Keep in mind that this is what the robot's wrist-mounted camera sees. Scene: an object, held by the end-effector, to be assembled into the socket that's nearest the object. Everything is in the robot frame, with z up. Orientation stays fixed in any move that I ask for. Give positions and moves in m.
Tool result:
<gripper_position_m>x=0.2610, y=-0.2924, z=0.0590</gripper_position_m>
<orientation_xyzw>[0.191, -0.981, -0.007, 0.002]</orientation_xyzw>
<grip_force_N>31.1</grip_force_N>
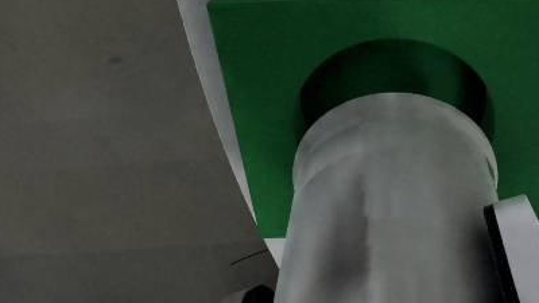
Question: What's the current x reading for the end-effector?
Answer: 0.2610 m
